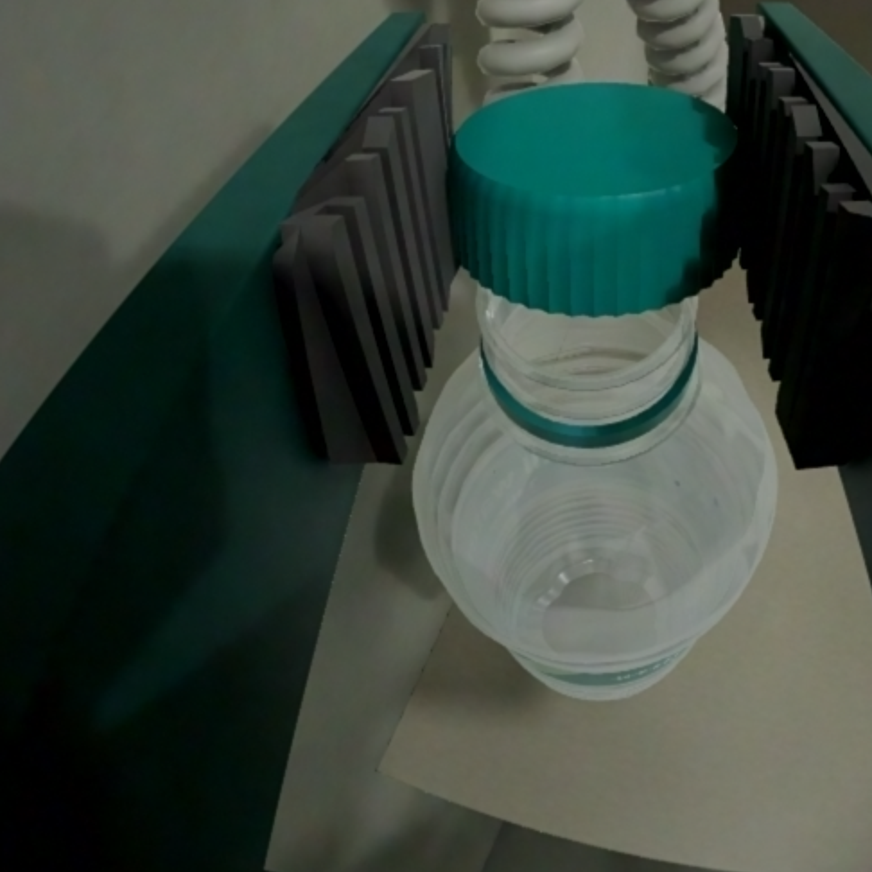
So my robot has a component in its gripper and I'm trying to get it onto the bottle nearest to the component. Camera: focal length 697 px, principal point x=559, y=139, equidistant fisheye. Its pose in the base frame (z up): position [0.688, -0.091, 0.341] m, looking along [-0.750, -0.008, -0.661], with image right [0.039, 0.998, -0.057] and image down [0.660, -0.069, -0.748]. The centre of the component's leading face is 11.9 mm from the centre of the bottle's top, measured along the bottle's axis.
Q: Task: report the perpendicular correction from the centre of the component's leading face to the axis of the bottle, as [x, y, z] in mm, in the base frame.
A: [-0.5, -1.6, 0.0]
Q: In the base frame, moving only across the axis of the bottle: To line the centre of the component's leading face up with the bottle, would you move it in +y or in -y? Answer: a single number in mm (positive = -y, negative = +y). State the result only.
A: 1.6
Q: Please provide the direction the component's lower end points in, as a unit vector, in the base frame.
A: [0.30, -0.03, -0.95]
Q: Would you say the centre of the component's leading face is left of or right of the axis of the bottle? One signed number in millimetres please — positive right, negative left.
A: 1.6
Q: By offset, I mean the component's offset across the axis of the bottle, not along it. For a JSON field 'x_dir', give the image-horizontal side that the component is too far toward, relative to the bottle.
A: right
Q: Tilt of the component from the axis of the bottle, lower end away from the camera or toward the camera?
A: toward
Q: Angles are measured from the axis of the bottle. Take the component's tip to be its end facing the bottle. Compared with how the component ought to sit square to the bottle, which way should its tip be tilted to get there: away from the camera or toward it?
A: Away from the camera
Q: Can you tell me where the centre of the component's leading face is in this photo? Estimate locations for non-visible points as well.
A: x=597, y=228
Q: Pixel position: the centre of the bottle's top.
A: x=586, y=288
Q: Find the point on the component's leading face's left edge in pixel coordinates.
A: x=455, y=230
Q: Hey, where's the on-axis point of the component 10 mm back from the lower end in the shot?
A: x=596, y=146
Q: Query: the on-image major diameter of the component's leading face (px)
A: 287 px
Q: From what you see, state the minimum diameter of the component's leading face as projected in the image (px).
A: 153 px
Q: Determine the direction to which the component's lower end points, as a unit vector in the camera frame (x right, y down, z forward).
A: [0.04, 0.91, 0.41]
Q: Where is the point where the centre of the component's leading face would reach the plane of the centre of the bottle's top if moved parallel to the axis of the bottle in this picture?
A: x=599, y=291
